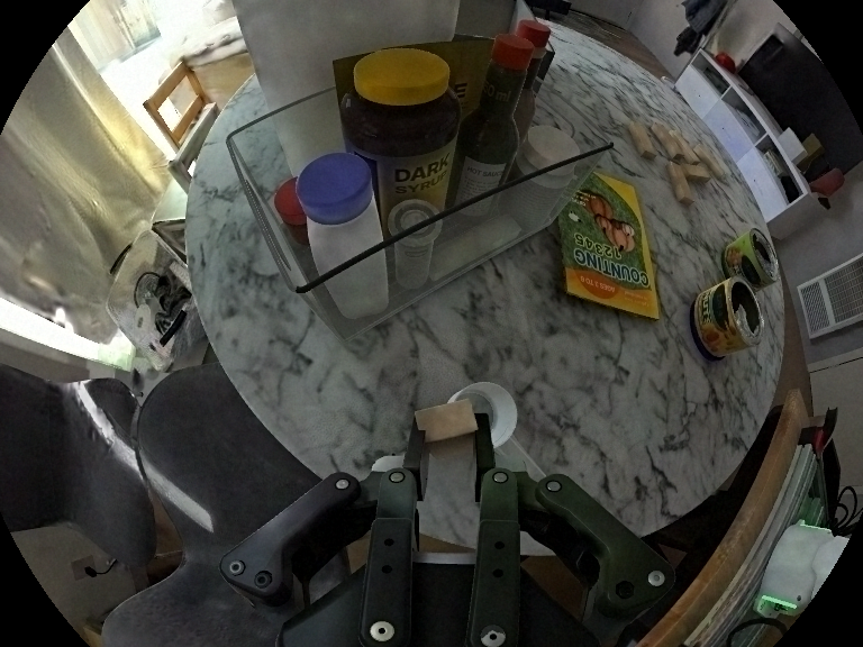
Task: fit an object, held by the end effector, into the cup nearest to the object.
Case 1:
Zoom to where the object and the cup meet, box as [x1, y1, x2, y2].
[360, 360, 570, 570]
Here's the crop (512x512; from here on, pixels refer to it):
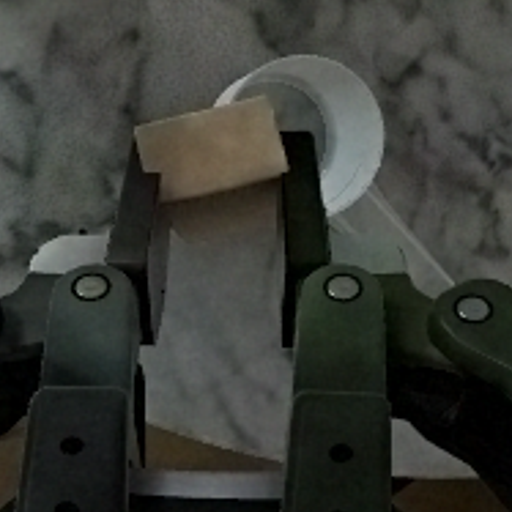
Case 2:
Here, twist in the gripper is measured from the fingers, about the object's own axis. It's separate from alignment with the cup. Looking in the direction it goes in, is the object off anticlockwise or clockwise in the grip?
anticlockwise
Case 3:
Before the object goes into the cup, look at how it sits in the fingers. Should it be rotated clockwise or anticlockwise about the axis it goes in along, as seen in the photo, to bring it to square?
It should be rotated clockwise.
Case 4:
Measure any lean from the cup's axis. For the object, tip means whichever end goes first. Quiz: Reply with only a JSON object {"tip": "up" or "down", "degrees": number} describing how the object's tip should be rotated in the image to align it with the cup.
{"tip": "up", "degrees": 13}
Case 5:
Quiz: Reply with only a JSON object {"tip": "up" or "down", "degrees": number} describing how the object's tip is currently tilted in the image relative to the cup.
{"tip": "down", "degrees": 13}
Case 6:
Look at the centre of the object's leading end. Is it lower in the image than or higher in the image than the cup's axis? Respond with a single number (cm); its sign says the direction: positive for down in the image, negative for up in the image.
1.8
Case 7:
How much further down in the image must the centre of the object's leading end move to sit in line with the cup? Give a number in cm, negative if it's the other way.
-1.8
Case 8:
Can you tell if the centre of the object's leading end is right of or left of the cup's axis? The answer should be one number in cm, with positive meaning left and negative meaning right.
2.3
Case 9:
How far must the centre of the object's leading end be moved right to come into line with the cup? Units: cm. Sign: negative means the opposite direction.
2.3
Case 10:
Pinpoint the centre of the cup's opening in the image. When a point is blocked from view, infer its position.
[305, 138]
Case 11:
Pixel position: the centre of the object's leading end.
[224, 207]
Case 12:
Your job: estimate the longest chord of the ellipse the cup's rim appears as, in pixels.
159
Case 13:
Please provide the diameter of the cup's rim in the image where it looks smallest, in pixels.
154
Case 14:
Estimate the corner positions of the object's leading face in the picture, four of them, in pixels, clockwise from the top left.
[173, 191], [263, 169], [277, 223], [185, 245]
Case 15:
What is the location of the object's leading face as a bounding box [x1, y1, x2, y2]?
[173, 169, 277, 245]
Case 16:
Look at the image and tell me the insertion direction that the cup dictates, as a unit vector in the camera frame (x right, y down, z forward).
[-0.09, 0.28, 0.96]
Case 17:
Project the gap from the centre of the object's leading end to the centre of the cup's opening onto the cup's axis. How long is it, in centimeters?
Hard to tell when looking along the axis: probably 0 to 1.3 cm. A side view would settle it.
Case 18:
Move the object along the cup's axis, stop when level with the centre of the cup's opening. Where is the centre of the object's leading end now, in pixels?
[222, 206]
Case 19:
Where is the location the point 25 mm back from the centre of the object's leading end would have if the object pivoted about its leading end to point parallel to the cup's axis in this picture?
[240, 216]
